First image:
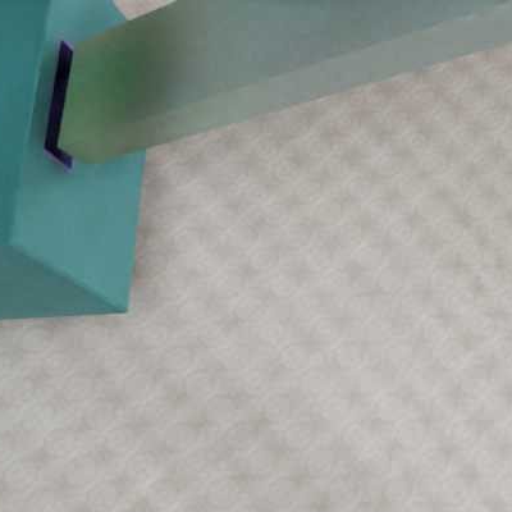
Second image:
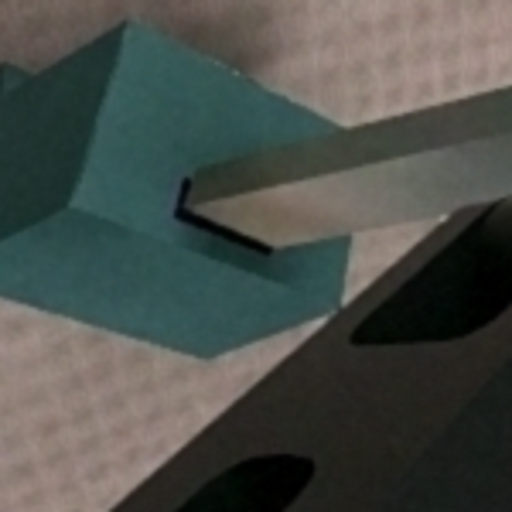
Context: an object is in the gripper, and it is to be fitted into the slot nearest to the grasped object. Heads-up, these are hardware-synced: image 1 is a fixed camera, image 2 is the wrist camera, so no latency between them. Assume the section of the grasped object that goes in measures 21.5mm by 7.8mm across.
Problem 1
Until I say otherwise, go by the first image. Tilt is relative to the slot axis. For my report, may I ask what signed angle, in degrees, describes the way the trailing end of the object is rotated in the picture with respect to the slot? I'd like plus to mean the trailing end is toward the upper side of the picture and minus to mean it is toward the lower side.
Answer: +6°
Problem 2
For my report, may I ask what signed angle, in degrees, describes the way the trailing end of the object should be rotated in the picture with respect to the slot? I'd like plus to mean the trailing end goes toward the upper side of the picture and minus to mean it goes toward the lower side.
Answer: -6°
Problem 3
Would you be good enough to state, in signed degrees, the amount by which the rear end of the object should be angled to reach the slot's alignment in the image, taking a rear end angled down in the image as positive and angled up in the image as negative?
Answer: +6°
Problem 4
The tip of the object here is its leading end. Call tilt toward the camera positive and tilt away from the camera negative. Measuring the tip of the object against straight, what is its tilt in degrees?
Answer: -8°
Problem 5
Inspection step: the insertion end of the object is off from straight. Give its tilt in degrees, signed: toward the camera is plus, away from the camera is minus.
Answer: -8°
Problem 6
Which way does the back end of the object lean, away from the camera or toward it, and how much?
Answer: Toward the camera, 8 degrees.
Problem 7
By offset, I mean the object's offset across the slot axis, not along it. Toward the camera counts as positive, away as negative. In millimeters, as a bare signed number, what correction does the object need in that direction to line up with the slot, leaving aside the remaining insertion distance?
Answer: 0.7
